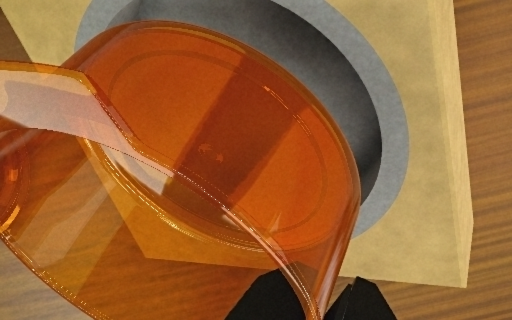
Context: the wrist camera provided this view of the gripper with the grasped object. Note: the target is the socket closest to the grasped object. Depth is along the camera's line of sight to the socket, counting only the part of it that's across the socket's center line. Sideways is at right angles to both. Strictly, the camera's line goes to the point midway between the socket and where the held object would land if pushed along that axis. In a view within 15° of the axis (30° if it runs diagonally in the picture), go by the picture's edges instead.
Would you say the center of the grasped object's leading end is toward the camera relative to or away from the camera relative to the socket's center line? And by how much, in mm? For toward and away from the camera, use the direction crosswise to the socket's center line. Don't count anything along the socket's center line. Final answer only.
Toward, 5.8 mm
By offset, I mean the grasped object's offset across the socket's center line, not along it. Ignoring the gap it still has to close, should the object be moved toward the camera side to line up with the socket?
No
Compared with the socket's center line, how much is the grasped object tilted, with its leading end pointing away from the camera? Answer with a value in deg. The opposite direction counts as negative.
-6
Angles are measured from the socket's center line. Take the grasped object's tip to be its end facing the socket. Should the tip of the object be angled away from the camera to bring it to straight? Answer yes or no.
yes
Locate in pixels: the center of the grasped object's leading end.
(212, 152)
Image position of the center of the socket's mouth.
(228, 130)
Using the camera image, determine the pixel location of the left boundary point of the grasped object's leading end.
(82, 67)
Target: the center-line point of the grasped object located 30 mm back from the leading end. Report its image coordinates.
(153, 241)
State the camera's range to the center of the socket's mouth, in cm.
16.0 cm
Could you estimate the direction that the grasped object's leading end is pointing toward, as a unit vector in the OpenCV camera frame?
[0.39, -0.68, 0.62]
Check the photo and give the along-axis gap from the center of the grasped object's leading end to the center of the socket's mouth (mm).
15.9 mm
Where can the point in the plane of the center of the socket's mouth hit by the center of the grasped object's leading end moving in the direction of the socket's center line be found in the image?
(235, 117)
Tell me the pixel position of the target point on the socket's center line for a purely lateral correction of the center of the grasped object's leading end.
(205, 165)
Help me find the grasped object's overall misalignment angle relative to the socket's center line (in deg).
6°
